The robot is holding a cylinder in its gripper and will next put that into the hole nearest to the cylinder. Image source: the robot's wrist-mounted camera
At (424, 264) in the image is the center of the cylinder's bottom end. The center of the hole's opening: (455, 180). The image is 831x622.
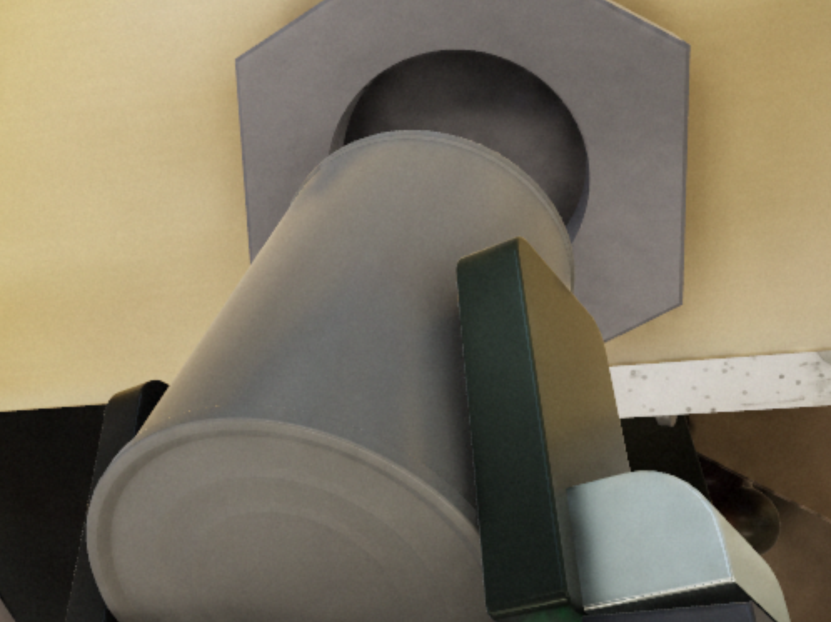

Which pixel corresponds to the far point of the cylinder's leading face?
(385, 371)

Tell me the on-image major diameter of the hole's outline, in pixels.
263 px

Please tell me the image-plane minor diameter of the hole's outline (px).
253 px

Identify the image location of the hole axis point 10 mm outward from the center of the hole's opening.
(449, 194)

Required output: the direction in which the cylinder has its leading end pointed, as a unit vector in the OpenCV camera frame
[0.27, -0.44, 0.86]

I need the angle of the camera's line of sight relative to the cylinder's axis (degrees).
33°

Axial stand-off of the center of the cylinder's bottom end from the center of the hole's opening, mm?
Unclear when looking along the axis: about 24 to 42 mm. A look from the side would settle it.

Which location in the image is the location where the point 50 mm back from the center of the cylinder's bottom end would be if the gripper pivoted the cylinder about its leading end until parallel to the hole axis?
(366, 421)

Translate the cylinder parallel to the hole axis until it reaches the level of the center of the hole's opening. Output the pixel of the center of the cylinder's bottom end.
(443, 214)

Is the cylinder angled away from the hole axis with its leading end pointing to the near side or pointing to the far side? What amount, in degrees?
Near side, 14°

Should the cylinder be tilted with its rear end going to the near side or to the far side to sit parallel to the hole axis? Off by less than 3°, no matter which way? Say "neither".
Near side

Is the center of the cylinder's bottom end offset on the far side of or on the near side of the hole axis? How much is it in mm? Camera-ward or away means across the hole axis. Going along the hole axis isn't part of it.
Far side, 6.4 mm

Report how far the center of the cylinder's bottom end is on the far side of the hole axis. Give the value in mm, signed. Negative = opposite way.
6.4
